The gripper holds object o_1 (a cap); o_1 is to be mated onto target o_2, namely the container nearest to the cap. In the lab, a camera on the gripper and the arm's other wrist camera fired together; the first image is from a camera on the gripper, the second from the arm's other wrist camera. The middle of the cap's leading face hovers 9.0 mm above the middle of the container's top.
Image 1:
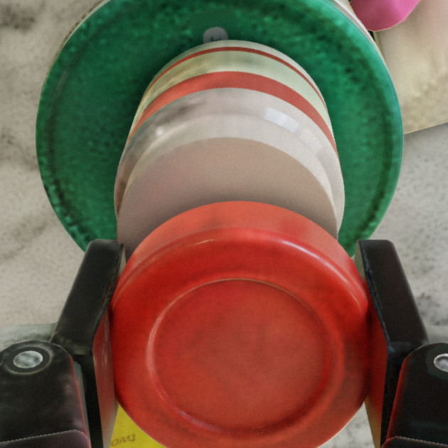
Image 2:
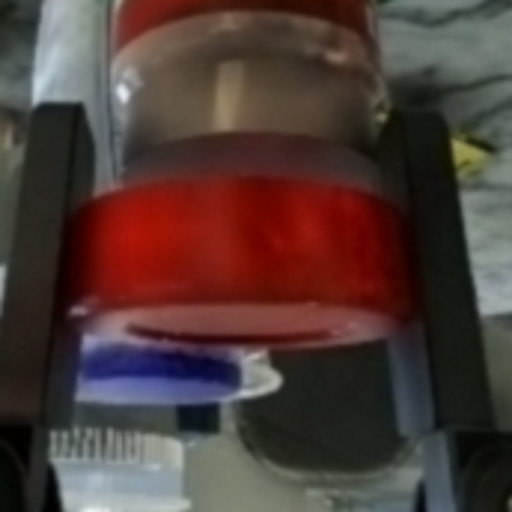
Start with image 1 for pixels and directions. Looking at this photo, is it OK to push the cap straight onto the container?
Not yet. Swing the cap's back end 4 degrees away from the camera, pivoting on its leading end. Move the cap 2.8 mm left and 10.2 mm toward the camera. Then guide it straight on.
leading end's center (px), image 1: (239, 316)
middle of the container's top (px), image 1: (226, 239)
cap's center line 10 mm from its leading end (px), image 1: (238, 347)
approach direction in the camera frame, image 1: [0.06, -0.41, 0.91]
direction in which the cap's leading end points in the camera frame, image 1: [0.07, -0.35, 0.93]
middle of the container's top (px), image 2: (248, 184)
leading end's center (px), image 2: (236, 222)
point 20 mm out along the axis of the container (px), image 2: (251, 326)
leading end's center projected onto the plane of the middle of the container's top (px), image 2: (235, 158)
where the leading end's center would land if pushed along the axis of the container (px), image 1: (240, 289)

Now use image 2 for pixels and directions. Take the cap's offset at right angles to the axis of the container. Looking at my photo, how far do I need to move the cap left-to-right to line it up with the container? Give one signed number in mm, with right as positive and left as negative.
+1.9 mm

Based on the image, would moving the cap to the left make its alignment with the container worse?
Yes
